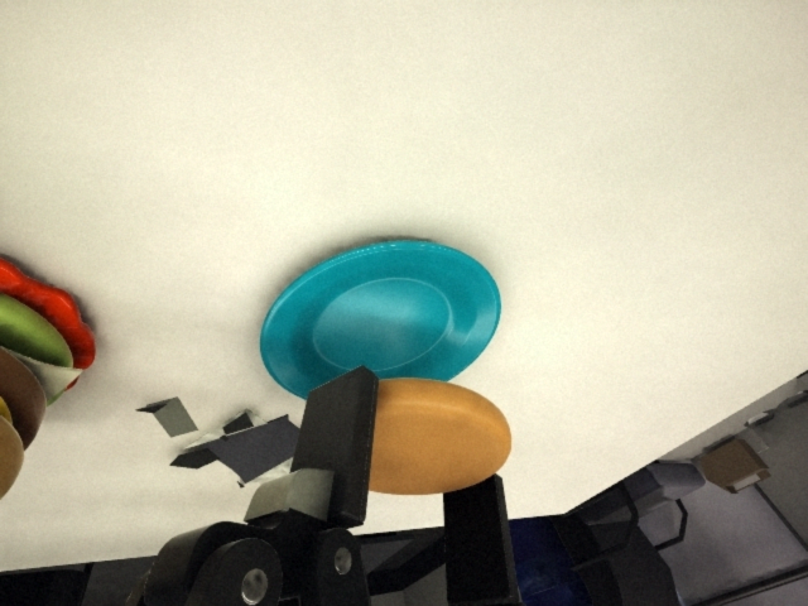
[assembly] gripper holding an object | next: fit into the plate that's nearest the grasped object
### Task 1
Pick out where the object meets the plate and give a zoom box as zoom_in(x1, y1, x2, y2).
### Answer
zoom_in(180, 200, 570, 590)
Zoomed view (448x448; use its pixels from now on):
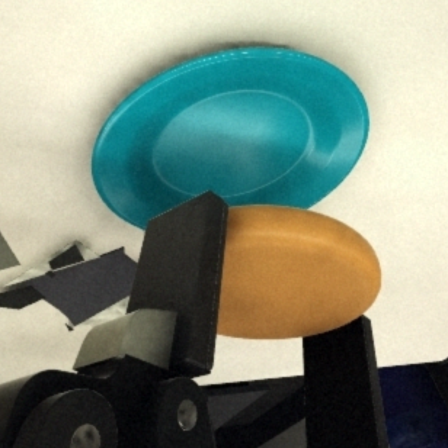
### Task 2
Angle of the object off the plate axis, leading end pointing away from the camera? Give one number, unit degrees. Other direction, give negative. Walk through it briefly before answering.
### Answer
Leading end at (263, 264)
10 mm back along its center line: (263, 298)
If it were straight, that would be at (271, 297)
The difference has a component of 0.9 px nearer to the camera
At about 1.44 px/mm, that's 0.9 / 1.44 = 0.6 mm
Its rear end leans asin(0.6 / 10) = 3° that way, so its leading end points further from the camera
Answer: 3
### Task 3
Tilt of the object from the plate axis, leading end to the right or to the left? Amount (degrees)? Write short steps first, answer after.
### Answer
Leading end at (263, 264)
10 mm back along its center line: (263, 298)
If it were straight, that would be at (271, 297)
The difference has a component of 8.8 px to the left
At about 3.6 px/mm, that's 8.8 / 3.6 = 2.4 mm
Its rear end leans asin(2.4 / 10) = 14° that way, so its leading end points to the right
Answer: right, 14°
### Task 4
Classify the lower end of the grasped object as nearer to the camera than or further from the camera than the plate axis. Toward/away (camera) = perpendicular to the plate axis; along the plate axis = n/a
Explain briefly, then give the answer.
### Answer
Leading end at (263, 264), plate at (237, 162)
Gap along the axis ≈ 42.5 mm
Pushed straight in, it lands at (234, 156)
Its miss has a component of 7.3 px nearer to the camera
Scale that way ≈ 1.74 px/mm
Offset = 7.3 / 1.74 = 4.2 mm
Answer: nearer
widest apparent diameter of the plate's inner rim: 255 px
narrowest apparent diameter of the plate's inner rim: 159 px
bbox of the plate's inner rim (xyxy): [106, 64, 355, 232]
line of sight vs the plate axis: 52°
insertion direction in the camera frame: [-0.23, -0.70, 0.68]
